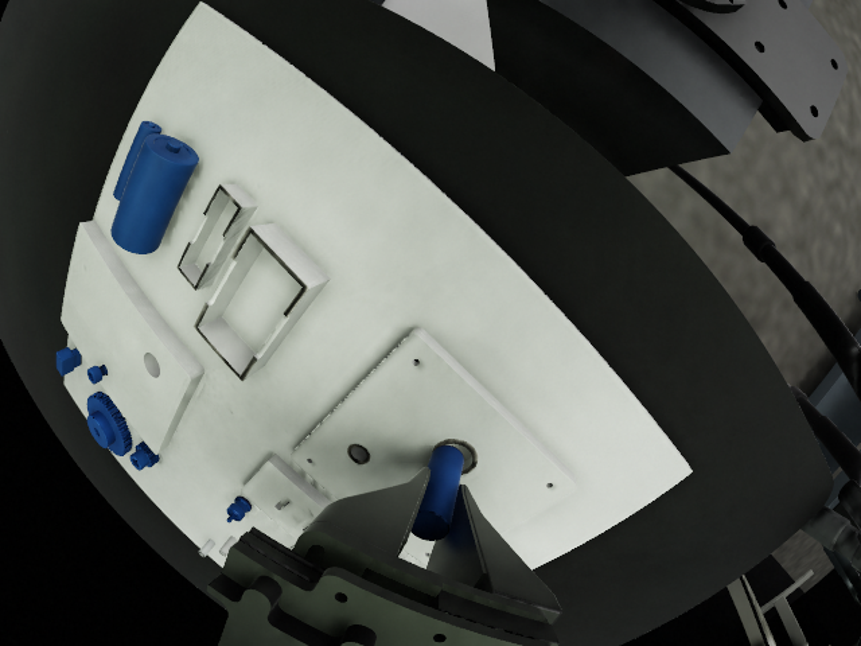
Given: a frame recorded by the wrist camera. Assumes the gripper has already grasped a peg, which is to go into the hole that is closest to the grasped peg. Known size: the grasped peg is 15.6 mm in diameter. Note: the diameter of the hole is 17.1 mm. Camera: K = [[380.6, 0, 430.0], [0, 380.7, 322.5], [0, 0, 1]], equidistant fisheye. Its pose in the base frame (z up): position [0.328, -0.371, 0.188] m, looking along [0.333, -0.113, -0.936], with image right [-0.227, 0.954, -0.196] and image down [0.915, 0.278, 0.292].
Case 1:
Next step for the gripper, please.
Swing the peg's rear end 5.2° farther from the camera, pivoting on its leading end. Shift the peg 3.2 mm right. Then slide it straight in.
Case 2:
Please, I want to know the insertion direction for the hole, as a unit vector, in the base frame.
[0.00, 0.00, -1.00]
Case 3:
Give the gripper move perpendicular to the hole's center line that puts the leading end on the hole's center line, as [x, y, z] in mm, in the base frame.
[0.0, 3.2, 0.0]
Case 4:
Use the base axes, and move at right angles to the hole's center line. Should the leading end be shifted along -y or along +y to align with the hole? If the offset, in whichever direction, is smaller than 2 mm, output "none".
+y
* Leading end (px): (447, 458)
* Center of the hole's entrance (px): (454, 458)
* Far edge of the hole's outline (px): (451, 471)
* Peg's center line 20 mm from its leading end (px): (440, 482)
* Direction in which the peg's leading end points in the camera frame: [0.18, -0.21, 0.96]
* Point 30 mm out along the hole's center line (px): (444, 500)
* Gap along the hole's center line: 1.7 mm
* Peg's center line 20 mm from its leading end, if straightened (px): (440, 485)
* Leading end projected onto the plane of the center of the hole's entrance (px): (448, 456)
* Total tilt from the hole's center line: 5.2°
